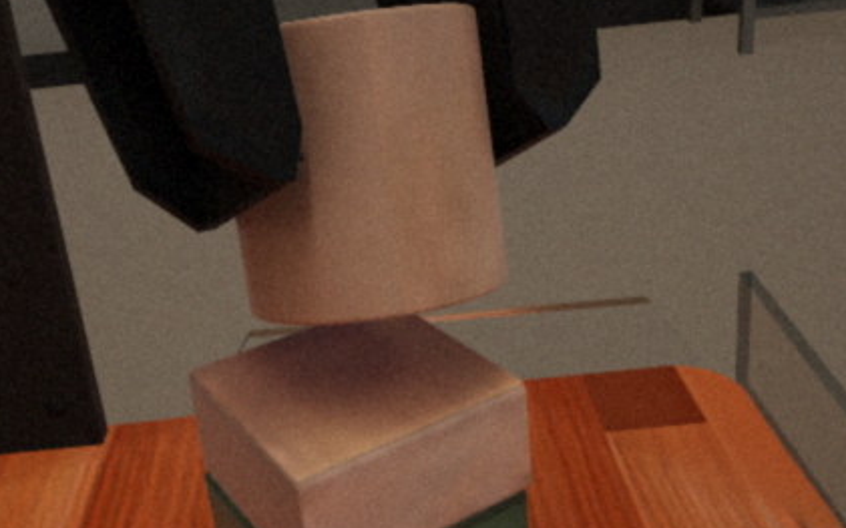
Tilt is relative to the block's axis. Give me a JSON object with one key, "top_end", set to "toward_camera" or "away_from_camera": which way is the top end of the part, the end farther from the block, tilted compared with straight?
{"top_end": "away_from_camera"}
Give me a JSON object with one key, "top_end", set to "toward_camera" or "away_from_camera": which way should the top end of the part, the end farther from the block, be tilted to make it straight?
{"top_end": "toward_camera"}
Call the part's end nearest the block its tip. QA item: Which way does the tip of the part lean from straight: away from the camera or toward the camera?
The tip leans 16° toward the camera.
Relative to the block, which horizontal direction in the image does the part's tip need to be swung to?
Left
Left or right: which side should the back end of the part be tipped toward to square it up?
Right
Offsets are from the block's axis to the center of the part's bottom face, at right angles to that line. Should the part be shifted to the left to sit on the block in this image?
Yes
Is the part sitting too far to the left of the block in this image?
No
